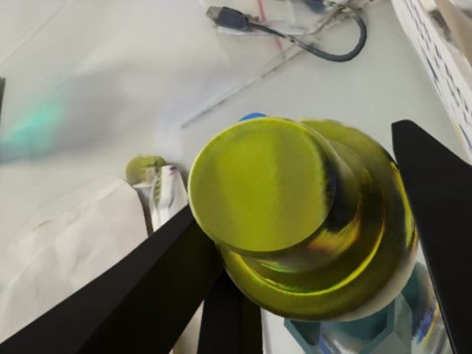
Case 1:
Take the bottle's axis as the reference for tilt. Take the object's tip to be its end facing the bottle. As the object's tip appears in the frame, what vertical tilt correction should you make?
Tip tilted down
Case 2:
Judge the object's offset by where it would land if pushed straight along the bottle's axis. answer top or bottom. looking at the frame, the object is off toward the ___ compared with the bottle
top
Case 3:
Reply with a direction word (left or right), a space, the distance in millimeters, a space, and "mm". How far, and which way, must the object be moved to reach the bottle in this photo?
left 5.5 mm
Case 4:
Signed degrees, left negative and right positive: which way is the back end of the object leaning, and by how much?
+3.6°
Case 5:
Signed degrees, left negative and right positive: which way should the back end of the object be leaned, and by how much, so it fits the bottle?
-3.6°
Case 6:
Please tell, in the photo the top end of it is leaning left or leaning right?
right
